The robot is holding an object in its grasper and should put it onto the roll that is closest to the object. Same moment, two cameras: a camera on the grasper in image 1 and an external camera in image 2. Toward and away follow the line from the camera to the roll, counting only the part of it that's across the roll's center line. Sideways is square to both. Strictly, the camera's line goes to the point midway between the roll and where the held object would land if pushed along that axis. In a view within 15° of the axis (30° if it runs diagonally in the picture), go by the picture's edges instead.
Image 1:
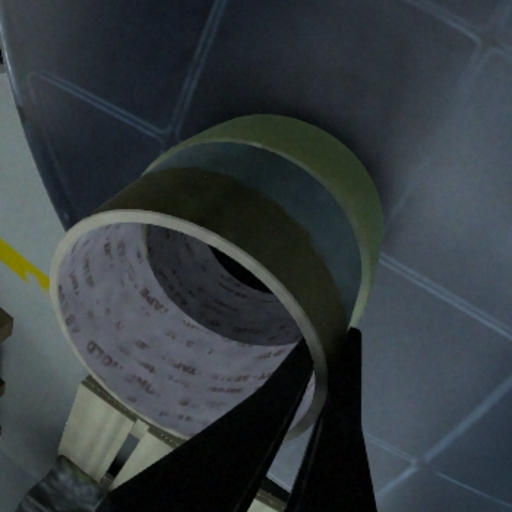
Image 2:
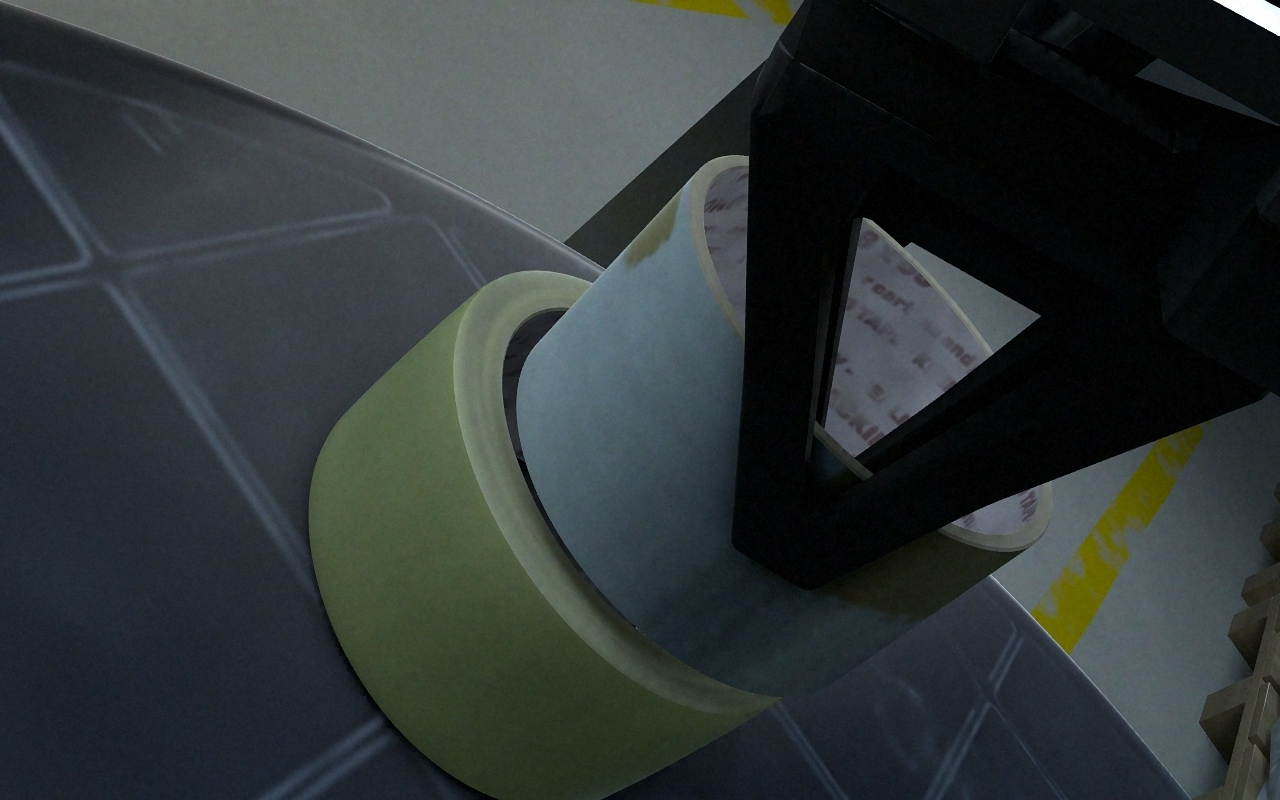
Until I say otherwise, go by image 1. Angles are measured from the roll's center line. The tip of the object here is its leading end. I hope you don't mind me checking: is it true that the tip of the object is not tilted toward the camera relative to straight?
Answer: No
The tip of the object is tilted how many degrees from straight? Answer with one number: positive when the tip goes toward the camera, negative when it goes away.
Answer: +5°
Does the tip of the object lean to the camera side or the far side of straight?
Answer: It leans to the camera side, by 5°.
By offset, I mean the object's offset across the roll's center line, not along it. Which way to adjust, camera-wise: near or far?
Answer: Far.
